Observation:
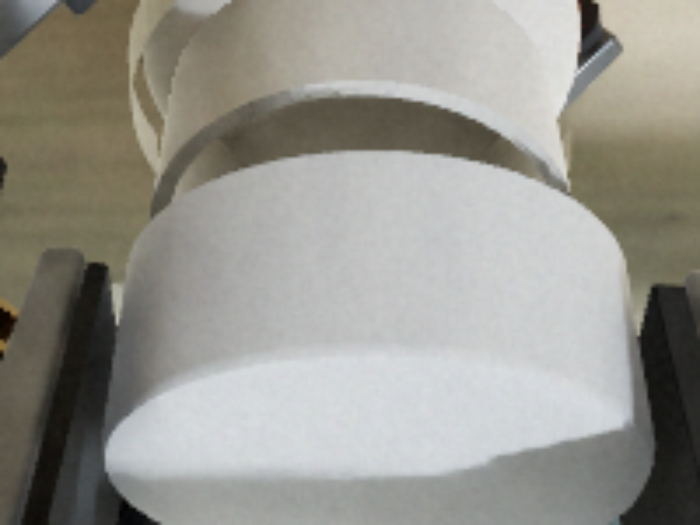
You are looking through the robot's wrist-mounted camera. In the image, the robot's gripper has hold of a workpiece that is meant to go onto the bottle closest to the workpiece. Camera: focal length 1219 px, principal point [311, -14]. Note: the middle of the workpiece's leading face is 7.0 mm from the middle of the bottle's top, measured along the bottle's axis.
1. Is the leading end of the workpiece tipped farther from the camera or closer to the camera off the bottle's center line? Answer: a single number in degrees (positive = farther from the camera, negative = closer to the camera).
-8.4
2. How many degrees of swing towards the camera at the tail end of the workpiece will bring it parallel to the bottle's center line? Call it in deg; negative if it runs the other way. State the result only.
+8.4
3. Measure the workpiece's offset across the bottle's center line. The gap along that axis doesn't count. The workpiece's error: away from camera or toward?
Away from the camera.
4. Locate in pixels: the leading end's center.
[374, 294]
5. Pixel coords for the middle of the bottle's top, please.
[360, 236]
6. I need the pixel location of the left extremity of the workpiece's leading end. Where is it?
[129, 292]
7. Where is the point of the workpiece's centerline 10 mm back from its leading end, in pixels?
[375, 384]
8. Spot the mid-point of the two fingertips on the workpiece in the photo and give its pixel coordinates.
[376, 363]
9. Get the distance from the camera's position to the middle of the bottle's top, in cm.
13.7 cm
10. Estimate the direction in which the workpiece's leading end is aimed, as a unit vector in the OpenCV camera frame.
[0.03, -0.73, 0.68]
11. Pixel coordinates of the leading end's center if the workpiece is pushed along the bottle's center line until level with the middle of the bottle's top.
[373, 241]
